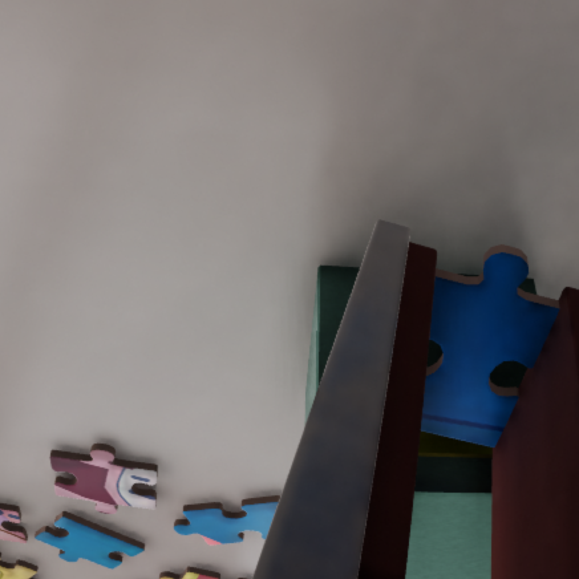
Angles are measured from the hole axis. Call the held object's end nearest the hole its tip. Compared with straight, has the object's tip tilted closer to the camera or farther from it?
Closer to the camera.

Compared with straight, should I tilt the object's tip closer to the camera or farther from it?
Farther from the camera.

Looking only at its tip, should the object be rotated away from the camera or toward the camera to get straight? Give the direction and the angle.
Away from the camera, 12.3°

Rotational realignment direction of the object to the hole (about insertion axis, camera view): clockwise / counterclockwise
counterclockwise

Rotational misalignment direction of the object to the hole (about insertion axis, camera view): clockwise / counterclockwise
clockwise

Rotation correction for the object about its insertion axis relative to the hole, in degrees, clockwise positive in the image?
-8.9

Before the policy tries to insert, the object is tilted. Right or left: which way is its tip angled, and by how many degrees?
Left, 4.0 degrees

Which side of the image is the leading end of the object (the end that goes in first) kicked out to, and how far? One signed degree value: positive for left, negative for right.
4.0°

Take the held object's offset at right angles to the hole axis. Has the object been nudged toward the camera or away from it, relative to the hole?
Toward it

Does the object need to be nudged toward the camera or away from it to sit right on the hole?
Away from it
